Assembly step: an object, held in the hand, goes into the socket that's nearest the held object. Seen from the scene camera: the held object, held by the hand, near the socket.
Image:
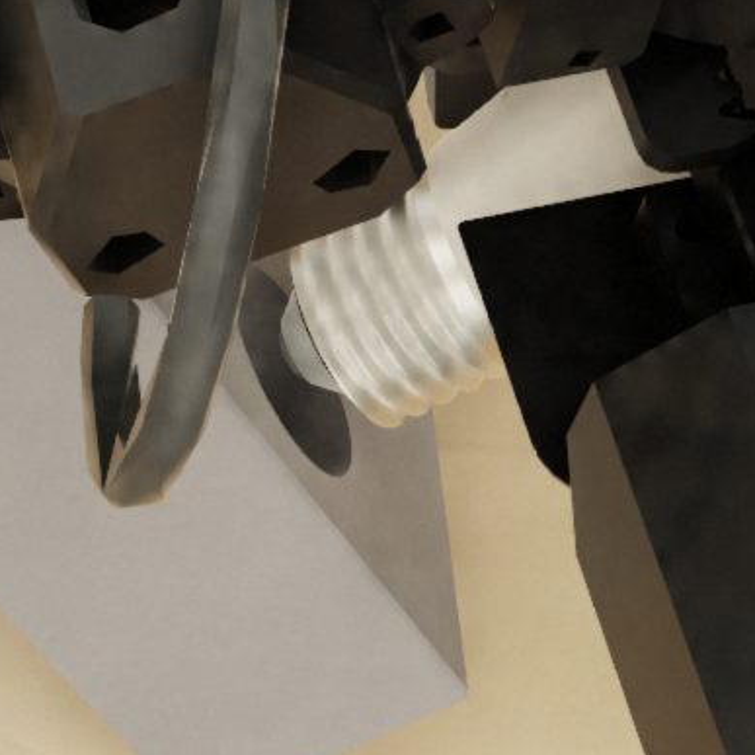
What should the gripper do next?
Shift the object 0.0017 m toward the bottom of the picture and 0.0012 m nearer to the camera. Then slide it straight in.
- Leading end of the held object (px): (291, 355)
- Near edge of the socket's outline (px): (260, 385)
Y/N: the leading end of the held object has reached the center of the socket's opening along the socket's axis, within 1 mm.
Yes
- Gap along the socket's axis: 0.0002 m
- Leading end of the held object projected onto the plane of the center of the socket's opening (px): (289, 355)
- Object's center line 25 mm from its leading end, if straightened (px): (472, 267)
